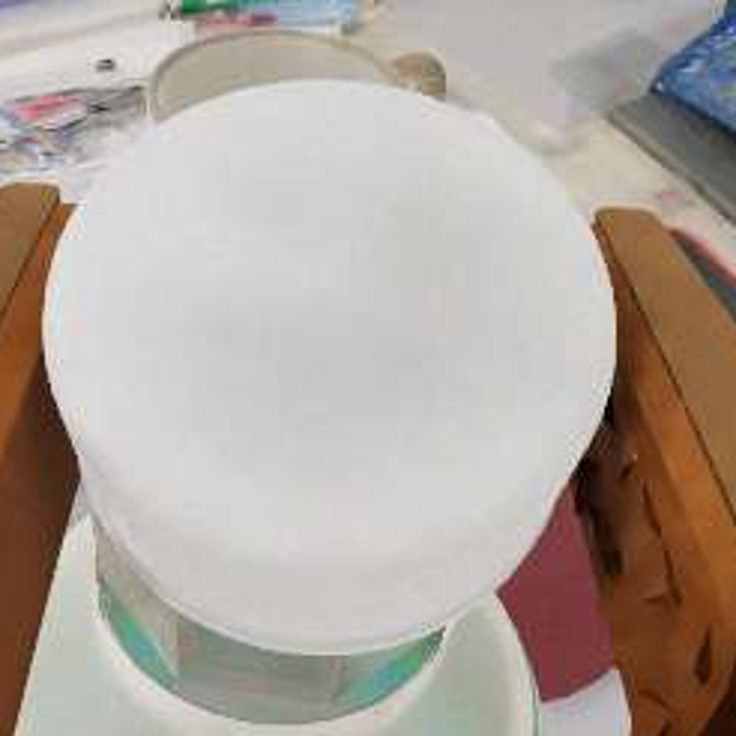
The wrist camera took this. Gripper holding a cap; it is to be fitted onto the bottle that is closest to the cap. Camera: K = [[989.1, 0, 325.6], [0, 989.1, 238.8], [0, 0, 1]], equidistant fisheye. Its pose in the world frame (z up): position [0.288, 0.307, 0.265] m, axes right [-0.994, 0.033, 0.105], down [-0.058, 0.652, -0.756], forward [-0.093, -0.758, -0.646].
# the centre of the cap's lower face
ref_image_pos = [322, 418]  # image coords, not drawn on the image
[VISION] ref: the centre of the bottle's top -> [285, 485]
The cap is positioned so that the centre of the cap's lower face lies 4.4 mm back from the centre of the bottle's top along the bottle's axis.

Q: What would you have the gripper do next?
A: Swing the cap's top 2 deg right and 15 deg away from the camera, pivoting on its leading end. Shift the cap 2 mm left and 2 mm toward the camera. Then push it straight on.
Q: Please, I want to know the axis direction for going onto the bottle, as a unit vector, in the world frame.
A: [0.00, 0.00, -1.00]
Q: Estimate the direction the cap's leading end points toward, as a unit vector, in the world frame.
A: [-0.07, -0.25, -0.97]
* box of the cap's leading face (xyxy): [80, 222, 560, 656]
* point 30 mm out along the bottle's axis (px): [338, 82]
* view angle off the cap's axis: 25 deg
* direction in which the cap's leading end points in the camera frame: [-0.04, 0.58, 0.82]
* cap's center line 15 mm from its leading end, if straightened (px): [351, 236]
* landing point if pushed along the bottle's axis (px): [315, 459]
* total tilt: 15 deg
